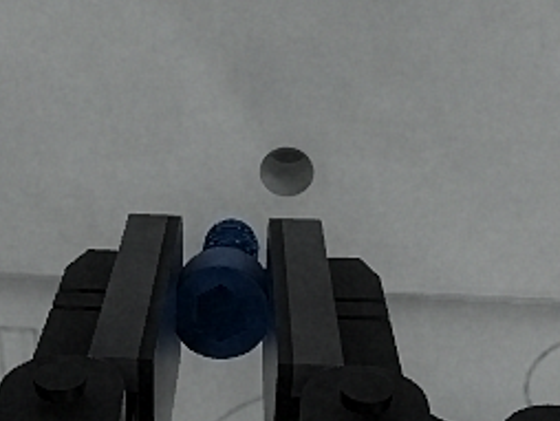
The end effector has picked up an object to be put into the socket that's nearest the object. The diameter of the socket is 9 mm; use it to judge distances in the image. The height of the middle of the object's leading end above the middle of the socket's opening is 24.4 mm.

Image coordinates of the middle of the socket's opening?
[286, 172]

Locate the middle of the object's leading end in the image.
[231, 245]

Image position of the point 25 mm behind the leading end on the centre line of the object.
[221, 305]

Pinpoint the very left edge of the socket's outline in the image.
[259, 170]

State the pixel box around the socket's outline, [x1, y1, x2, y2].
[260, 148, 312, 196]

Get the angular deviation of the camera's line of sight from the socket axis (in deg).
24 deg

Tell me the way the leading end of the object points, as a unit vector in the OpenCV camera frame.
[0.12, -0.34, 0.93]

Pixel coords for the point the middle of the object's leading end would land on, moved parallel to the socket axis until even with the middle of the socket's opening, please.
[240, 177]

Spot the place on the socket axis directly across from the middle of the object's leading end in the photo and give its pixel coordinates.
[284, 240]

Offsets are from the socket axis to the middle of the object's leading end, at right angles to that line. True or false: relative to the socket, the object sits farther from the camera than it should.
True

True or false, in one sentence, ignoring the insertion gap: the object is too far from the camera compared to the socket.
True, it is too far from the camera.

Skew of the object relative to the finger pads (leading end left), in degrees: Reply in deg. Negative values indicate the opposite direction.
-2

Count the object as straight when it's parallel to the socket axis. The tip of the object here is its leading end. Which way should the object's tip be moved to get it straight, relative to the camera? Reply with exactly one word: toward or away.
toward

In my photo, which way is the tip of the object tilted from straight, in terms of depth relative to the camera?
Away from the camera

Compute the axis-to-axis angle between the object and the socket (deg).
10 deg
